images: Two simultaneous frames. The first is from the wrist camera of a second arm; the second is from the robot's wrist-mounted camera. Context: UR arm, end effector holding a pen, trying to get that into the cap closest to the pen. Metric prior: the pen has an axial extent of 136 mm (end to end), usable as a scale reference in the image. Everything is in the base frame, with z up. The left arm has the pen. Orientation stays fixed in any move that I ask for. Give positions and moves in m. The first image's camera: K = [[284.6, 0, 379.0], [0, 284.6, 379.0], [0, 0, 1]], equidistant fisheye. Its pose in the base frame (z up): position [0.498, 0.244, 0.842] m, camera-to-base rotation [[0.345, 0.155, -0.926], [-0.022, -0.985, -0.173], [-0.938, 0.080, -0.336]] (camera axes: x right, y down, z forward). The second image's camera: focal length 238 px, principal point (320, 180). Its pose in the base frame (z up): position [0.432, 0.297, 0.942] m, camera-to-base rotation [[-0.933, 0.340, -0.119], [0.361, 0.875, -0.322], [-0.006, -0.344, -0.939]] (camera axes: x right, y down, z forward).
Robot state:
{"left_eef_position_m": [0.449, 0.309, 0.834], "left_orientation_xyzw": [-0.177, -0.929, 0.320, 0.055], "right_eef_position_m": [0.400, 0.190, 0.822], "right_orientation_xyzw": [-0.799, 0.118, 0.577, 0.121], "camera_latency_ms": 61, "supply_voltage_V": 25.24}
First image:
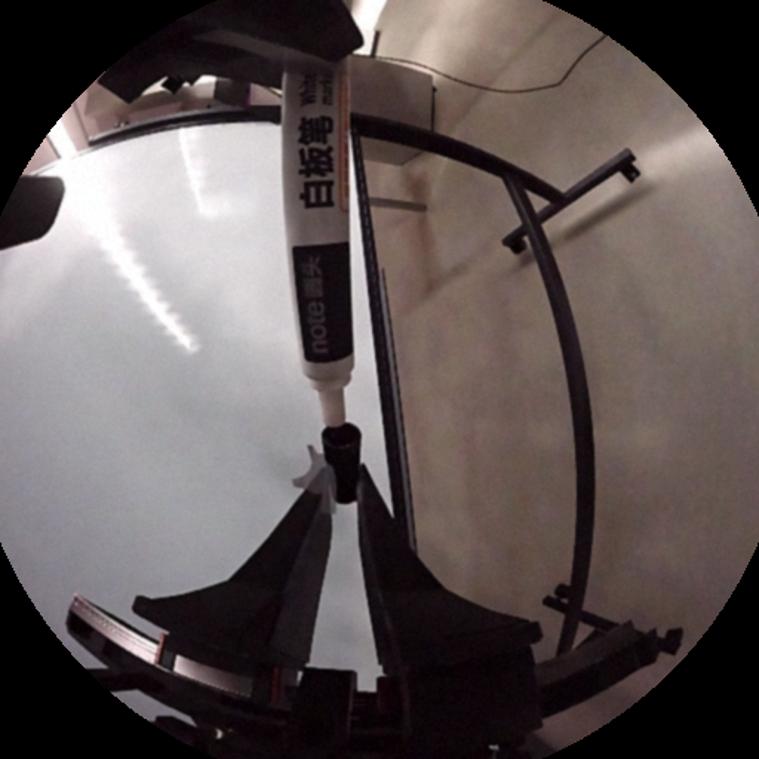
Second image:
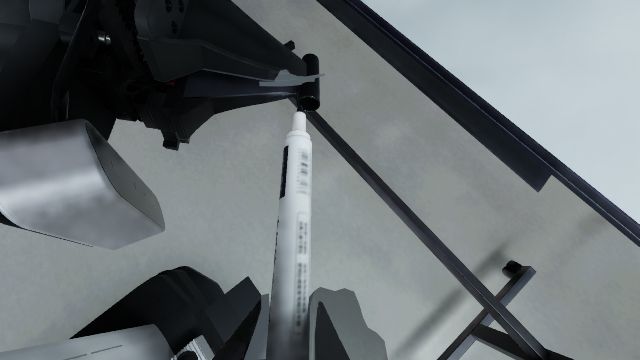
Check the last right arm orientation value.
[-0.799, 0.118, 0.577, 0.121]
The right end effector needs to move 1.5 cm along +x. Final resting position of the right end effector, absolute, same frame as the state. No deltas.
[0.415, 0.190, 0.822]
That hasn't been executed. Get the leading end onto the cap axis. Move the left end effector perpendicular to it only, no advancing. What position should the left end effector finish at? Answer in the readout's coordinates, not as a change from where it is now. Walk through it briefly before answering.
Now at [0.449, 0.309, 0.834]
Move by [-0.004, 0.002, -0.003]
x: 0.449 - 0.004 = 0.445
y: 0.309 + 0.002 = 0.311
z: 0.834 - 0.003 = 0.831
So: [0.445, 0.311, 0.831]
